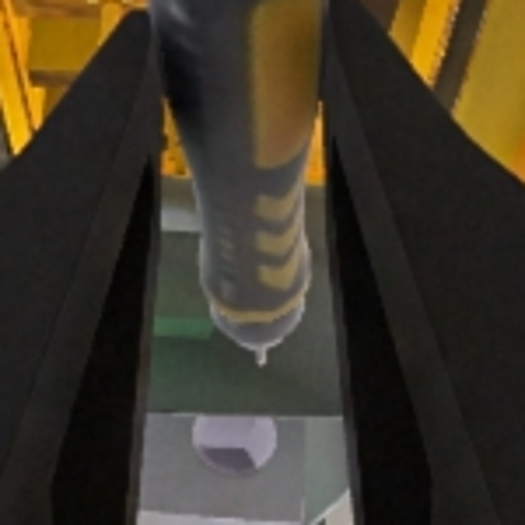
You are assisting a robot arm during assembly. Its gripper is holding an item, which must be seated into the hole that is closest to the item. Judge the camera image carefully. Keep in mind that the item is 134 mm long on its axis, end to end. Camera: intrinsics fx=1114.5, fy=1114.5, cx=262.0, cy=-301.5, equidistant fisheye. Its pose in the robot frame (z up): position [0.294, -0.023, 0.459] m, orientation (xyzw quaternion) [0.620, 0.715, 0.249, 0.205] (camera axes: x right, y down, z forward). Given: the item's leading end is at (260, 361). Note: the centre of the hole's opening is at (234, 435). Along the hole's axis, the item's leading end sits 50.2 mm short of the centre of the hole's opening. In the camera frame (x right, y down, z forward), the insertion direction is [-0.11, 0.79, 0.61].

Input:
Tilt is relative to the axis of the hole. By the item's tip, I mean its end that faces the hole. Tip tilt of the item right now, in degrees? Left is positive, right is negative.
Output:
-8°

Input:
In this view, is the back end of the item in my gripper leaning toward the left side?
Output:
Yes

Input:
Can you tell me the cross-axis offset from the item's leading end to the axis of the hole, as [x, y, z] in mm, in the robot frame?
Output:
[0.0, 0.3, 0.4]

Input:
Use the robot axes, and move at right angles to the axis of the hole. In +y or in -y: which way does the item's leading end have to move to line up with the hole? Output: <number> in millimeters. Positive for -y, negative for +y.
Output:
0

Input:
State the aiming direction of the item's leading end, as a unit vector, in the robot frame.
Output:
[0.99, 0.16, 0.04]
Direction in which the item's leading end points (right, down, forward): [0.02, 0.82, 0.58]
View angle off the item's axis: 21°
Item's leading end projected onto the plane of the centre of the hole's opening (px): (233, 433)
